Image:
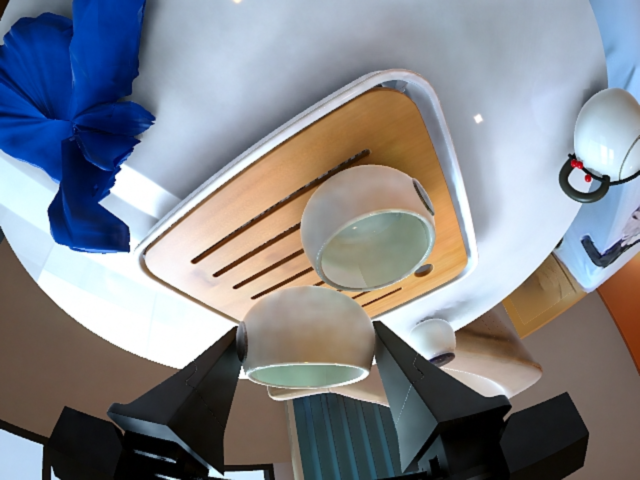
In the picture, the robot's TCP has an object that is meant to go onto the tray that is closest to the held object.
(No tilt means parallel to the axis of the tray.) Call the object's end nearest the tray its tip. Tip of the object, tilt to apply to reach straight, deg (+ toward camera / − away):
-3°
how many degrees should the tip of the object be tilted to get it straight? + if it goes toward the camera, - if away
-3°
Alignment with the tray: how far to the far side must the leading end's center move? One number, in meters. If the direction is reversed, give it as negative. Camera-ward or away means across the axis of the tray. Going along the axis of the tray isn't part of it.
0.0305
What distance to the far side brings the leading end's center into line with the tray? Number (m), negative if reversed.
0.0305
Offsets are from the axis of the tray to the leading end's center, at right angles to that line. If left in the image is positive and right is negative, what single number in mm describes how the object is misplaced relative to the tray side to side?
+16.9 mm
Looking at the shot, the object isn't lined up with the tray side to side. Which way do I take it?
Right
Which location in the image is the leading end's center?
(305, 302)
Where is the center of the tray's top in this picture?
(328, 270)
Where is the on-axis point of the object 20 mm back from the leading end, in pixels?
(306, 338)
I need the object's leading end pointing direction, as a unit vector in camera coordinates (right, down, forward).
[-0.04, -0.77, 0.63]
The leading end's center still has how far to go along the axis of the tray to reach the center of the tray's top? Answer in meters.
0.0404 m
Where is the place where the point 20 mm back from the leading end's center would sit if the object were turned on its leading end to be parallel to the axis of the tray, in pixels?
(311, 337)
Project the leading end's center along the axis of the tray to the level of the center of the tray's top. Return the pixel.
(297, 245)
